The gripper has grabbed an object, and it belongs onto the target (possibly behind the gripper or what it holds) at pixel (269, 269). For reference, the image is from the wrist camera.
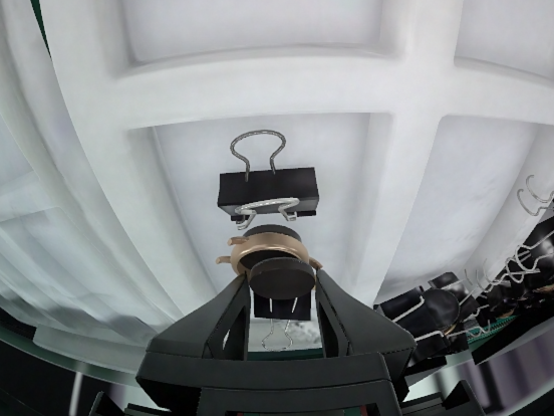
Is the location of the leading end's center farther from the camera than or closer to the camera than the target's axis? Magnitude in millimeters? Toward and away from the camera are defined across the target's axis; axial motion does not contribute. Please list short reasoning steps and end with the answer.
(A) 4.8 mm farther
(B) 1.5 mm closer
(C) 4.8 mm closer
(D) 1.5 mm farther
Leading end at (282, 274), target at (269, 269)
Gap along the axis ≈ 0.5 mm
Pushed straight on, it lands at (282, 273)
Its miss has a component of 4.8 px farther from the camera
Scale that way ≈ 1.0 px/mm
Offset = 4.8 / 1.0 = 4.8 mm
=> A
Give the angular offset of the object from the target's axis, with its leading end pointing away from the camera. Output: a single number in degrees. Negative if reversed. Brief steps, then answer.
If it were straight, the object would be seen about 58° from end-on
It's seen about 59° from end-on
Its tail end leans 59 - 58 = 1° farther from the camera, so its leading end points closer to the camera
=> -1
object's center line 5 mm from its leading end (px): (282, 282)
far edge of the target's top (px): (270, 287)
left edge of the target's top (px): (232, 269)
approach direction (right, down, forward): [-0.08, -0.64, 0.76]
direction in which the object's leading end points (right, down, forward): [-0.07, -0.65, 0.76]
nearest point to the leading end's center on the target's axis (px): (269, 269)
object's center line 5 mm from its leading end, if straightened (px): (282, 282)
